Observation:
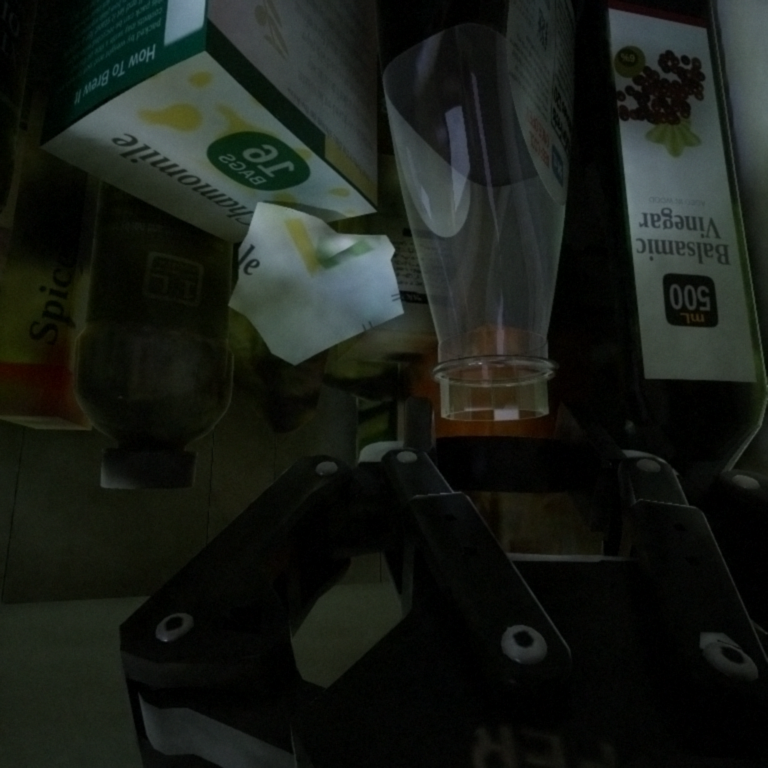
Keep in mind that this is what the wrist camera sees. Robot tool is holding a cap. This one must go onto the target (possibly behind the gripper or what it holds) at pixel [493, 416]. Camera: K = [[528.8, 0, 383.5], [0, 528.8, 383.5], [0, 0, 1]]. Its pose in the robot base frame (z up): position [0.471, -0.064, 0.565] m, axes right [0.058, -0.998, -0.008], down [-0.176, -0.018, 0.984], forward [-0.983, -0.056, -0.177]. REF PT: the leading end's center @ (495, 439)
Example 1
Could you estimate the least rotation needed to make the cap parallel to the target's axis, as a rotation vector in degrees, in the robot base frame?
[0, 1, 0]
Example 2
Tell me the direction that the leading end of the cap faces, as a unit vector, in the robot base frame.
[0.02, -0.01, -1.00]
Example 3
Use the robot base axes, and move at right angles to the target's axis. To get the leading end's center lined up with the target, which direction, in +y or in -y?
-y
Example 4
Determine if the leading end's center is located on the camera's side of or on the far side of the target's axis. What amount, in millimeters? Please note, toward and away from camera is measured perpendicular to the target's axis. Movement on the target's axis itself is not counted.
Can't tell exactly from this view: probably between 16.0 mm to the camera's side and 4.0 mm to the camera's side. A closer look or another angle would help.
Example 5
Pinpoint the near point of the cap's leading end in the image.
(495, 435)
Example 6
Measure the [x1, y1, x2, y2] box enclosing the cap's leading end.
[432, 435, 562, 443]
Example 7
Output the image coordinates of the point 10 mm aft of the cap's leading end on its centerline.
(496, 473)
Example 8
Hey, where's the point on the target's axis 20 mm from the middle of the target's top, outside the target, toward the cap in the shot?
(495, 480)
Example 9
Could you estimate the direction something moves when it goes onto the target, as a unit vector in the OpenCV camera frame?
[0.01, -0.98, 0.18]
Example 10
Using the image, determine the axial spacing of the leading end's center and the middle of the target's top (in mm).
7.9
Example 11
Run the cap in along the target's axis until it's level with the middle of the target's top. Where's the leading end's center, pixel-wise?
(494, 413)
